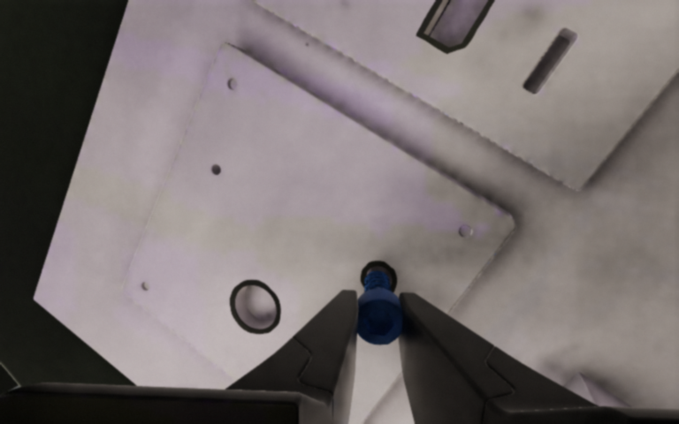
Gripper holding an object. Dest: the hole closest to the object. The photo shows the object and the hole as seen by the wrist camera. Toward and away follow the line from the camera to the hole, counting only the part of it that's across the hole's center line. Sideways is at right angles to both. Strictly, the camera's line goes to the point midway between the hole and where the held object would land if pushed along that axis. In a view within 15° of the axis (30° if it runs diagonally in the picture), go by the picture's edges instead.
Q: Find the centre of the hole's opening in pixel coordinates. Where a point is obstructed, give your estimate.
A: (378, 279)
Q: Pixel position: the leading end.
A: (377, 282)
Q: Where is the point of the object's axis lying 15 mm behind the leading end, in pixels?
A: (378, 301)
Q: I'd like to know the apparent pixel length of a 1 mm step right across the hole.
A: 3.1
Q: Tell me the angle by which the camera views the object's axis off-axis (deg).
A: 22 deg
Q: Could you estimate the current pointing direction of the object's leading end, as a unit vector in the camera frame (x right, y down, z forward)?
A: [0.07, -0.20, 0.98]
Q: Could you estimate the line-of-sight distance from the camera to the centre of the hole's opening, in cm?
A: 12.9 cm
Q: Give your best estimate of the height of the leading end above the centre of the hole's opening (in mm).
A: 2.0 mm
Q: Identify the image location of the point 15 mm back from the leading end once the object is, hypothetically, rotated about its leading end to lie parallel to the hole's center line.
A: (366, 300)
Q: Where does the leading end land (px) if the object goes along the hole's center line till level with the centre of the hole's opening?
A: (378, 279)
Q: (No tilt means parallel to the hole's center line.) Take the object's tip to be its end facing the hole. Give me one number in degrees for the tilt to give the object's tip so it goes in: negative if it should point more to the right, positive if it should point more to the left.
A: -12°
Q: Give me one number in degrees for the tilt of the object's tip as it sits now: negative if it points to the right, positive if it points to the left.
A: +12°
